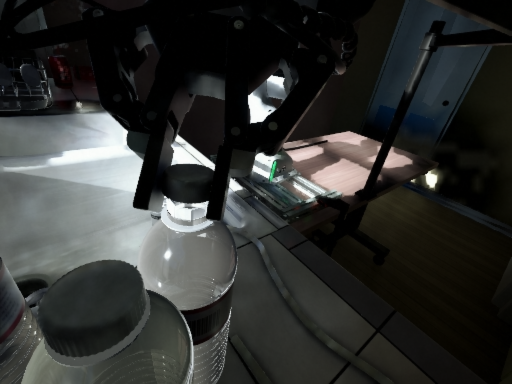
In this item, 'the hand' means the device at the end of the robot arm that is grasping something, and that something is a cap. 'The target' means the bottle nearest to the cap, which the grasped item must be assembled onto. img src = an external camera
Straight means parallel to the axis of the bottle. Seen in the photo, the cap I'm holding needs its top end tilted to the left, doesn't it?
Yes

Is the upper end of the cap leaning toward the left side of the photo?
No

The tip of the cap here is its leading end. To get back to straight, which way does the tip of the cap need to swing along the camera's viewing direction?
Away from the camera

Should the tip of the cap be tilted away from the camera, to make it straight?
Yes

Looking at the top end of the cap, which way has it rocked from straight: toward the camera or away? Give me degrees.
Away from the camera, 5°
